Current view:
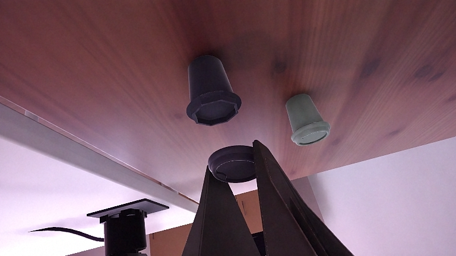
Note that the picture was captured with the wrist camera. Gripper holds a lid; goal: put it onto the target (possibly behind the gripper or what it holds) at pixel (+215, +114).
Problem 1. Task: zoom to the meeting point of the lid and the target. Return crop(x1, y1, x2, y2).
crop(170, 100, 280, 210)
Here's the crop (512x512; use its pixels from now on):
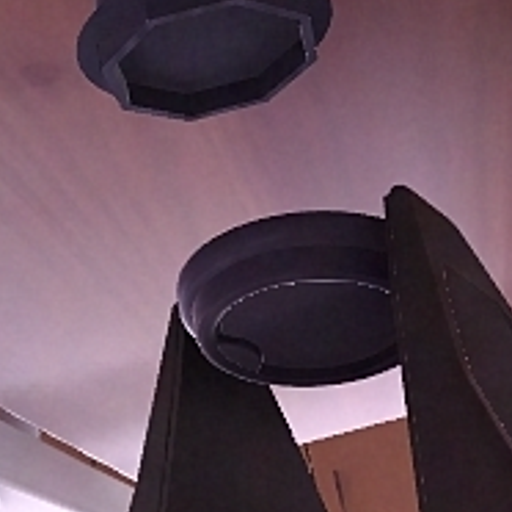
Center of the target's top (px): (211, 65)
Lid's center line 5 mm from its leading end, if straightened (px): (320, 322)
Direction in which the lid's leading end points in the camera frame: [-0.04, -0.78, 0.62]
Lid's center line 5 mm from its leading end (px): (313, 319)
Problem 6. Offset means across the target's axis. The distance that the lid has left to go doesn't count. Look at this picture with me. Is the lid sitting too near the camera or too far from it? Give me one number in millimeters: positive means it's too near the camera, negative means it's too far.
-12.4 mm
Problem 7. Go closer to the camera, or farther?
Closer.
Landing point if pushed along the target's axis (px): (264, 97)
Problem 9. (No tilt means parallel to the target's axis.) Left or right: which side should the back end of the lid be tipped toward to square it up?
Right
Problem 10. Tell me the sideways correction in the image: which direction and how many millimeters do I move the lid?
Left, 6.2 mm
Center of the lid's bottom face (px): (311, 286)
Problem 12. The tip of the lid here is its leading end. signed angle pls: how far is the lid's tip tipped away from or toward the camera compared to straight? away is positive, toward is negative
+12°
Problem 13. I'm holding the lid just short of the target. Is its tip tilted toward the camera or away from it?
Away from the camera.
